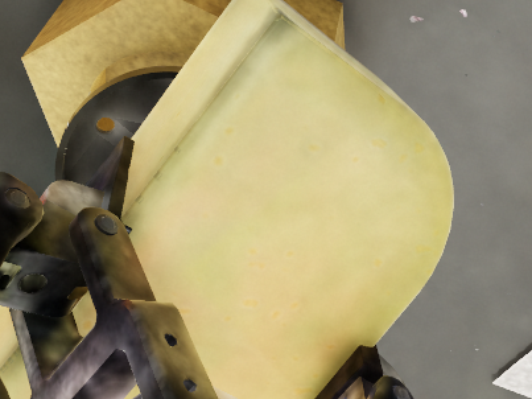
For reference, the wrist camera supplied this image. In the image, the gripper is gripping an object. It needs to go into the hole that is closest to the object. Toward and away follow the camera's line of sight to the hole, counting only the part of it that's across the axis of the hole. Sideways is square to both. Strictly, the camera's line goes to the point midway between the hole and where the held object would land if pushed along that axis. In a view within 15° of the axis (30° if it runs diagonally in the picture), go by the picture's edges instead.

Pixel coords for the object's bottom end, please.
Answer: (167, 164)

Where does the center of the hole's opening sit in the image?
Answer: (185, 132)

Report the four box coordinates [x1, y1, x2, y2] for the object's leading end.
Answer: [58, 64, 271, 256]

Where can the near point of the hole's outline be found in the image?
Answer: (214, 62)

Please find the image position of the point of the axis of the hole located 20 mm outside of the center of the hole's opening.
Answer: (168, 174)

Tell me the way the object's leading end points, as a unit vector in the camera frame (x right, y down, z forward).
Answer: [-0.17, -0.31, 0.93]

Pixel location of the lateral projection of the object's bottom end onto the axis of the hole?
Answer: (169, 171)

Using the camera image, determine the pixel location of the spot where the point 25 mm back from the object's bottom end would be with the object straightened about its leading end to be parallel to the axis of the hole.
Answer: (143, 224)

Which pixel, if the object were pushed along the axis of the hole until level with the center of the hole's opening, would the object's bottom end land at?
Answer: (183, 125)

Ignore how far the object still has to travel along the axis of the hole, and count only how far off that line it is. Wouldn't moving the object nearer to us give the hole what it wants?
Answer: No

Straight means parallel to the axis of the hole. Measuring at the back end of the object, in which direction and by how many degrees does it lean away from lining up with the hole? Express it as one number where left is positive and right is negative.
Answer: -9°

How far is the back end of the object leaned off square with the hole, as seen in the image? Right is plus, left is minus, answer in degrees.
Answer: 9°

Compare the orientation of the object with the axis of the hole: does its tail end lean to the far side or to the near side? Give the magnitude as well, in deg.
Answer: Near side, 27 deg

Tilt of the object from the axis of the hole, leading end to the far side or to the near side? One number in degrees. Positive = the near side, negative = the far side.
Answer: -27

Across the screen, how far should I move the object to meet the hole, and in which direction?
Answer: 1.4 mm to the right
